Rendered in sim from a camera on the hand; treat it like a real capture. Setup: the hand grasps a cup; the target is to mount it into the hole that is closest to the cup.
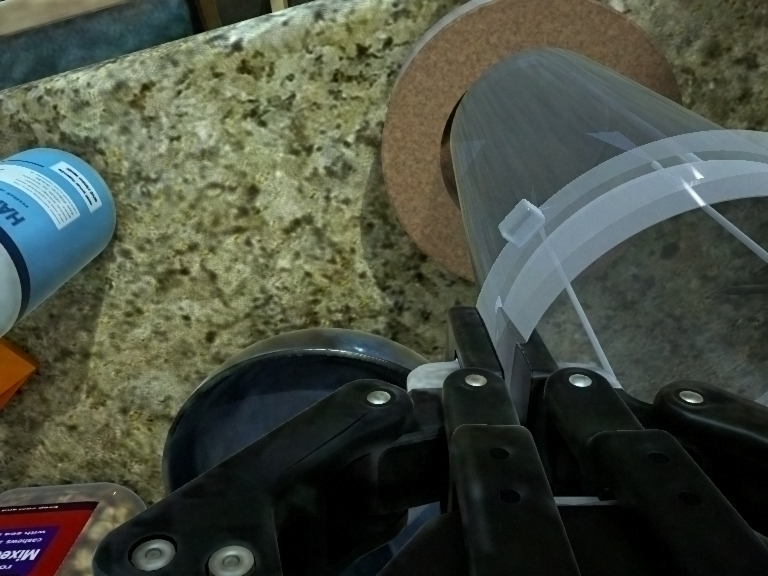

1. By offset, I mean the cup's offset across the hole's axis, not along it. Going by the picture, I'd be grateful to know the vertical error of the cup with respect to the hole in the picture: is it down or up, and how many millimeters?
Up, 11.1 mm
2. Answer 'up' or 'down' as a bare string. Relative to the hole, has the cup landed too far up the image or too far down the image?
up
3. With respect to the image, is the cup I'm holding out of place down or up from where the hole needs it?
up
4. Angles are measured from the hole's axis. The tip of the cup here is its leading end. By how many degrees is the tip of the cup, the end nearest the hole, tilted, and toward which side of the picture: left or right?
6.5° to the left
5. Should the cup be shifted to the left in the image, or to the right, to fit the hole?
It should be shifted to the right.
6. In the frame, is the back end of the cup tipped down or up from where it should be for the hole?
down
